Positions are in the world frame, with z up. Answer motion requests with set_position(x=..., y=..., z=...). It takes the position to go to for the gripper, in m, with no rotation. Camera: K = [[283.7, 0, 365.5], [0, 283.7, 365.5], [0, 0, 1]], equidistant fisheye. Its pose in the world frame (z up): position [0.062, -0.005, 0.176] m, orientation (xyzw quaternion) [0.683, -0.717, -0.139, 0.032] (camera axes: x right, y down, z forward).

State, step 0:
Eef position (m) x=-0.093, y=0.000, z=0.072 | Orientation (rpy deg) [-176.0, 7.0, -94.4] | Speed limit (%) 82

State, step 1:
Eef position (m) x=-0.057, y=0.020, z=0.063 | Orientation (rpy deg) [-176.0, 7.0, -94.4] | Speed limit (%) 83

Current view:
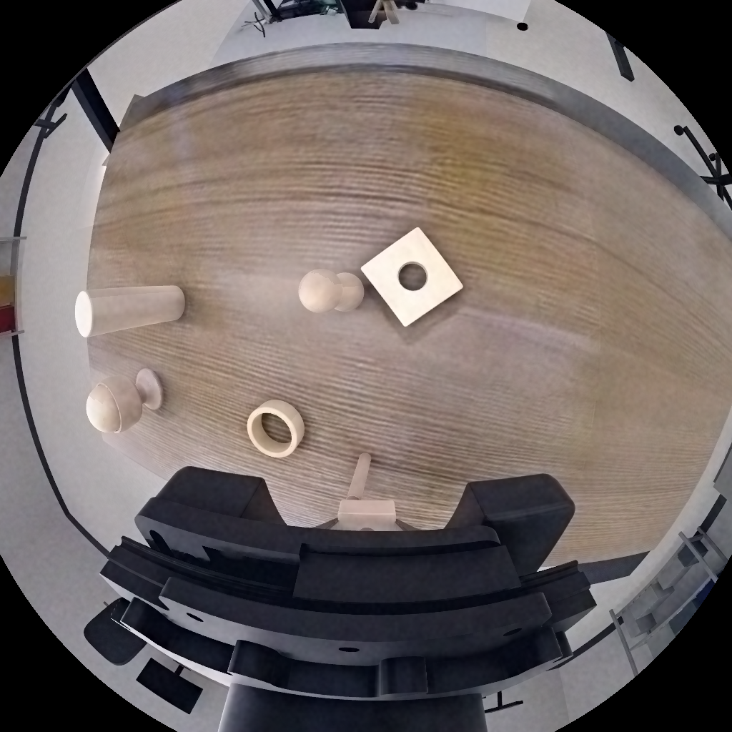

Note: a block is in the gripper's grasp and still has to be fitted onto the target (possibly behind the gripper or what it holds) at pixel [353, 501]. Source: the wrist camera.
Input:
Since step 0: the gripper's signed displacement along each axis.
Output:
x=0.036, y=0.020, z=-0.009
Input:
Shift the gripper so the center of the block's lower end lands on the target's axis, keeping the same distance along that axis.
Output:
set_position(x=-0.048, y=0.029, z=0.063)
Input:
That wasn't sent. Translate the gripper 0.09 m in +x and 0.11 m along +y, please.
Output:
set_position(x=0.033, y=0.130, z=0.063)
